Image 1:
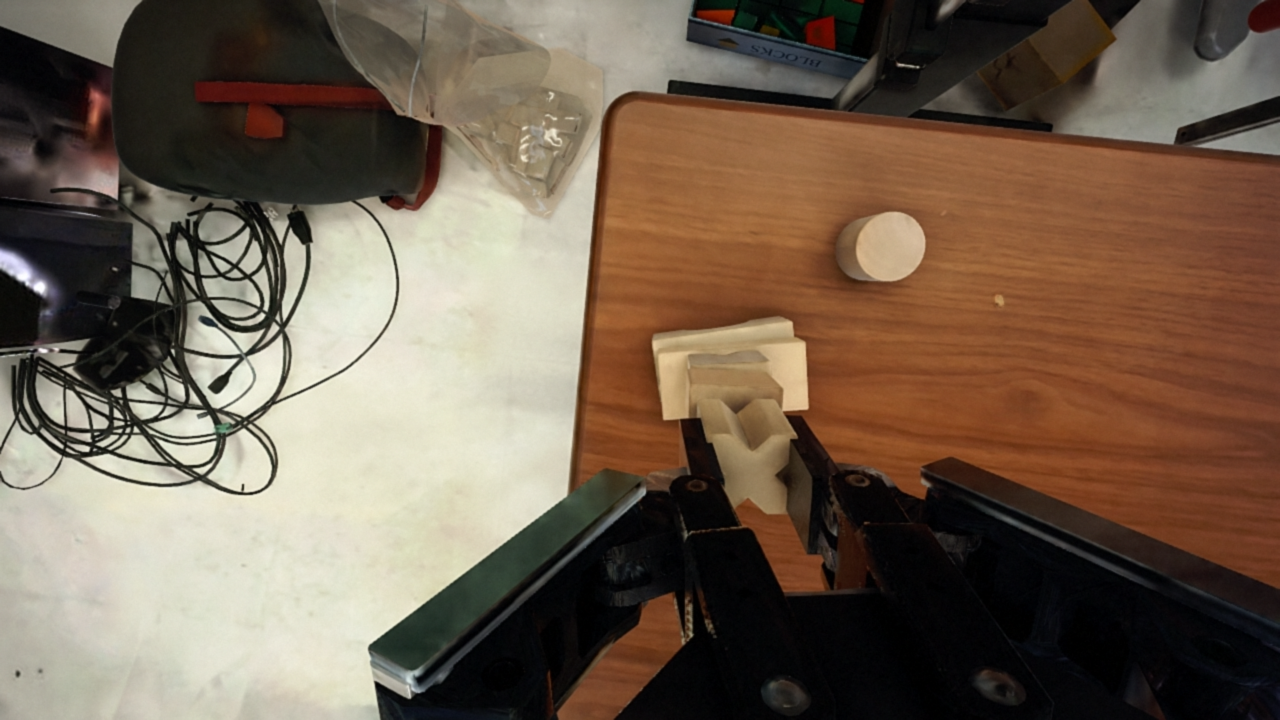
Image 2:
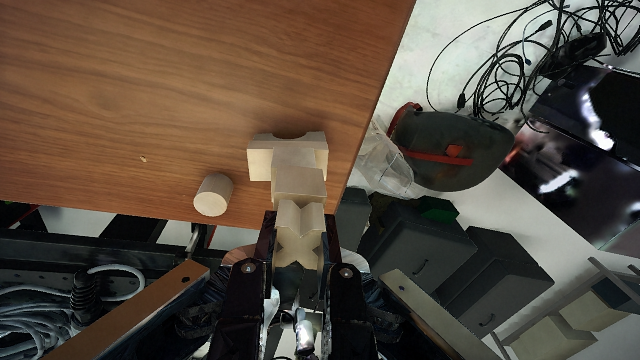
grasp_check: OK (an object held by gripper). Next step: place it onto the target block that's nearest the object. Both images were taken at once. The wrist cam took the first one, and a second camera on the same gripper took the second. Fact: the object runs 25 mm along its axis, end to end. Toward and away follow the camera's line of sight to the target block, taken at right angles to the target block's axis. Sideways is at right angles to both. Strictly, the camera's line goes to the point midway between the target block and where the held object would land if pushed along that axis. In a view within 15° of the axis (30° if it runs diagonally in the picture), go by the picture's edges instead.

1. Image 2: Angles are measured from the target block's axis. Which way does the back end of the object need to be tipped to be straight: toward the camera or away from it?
The back end needs to be tipped away from the camera.

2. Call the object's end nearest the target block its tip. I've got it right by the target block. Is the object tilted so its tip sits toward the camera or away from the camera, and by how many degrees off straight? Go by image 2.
Tip away from the camera, 10°

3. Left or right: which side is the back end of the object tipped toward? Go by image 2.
Left

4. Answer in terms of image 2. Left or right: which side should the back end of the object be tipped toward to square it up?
Right

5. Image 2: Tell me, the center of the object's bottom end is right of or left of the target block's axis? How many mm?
Right, 0.5 mm

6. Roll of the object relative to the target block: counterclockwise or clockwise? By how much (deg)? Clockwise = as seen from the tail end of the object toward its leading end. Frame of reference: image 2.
Counterclockwise, 1 deg

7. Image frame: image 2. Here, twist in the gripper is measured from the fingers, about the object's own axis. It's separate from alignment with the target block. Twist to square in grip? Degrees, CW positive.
-2°
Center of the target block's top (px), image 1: (734, 430)
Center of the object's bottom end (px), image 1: (734, 434)
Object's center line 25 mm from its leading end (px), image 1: (750, 475)
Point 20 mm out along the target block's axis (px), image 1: (742, 450)
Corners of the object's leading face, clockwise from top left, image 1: (697, 398), (776, 398), (769, 470), (694, 469)
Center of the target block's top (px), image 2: (298, 214)
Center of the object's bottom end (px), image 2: (299, 219)
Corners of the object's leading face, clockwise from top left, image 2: (279, 198), (323, 203), (317, 238), (276, 234)
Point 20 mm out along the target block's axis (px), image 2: (298, 241)
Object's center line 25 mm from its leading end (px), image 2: (297, 249)
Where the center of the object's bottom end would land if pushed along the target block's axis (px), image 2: (299, 214)
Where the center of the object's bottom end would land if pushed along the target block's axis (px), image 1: (732, 431)
